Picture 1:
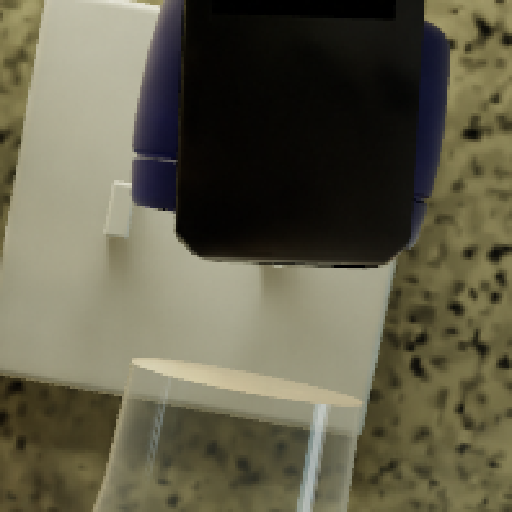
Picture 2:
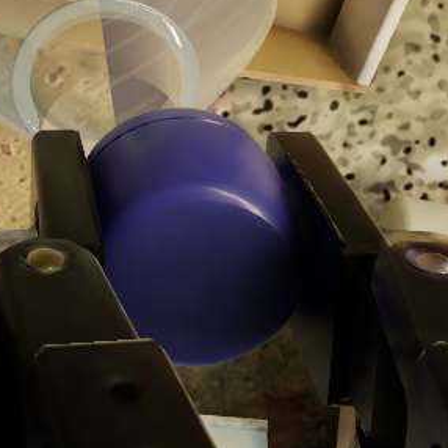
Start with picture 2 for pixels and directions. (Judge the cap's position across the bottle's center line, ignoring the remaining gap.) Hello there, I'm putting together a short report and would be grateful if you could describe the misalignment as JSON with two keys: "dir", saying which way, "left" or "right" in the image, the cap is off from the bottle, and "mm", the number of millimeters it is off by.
{"dir": "right", "mm": 8}

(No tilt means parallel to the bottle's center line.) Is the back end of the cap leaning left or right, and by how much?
Right, 2°
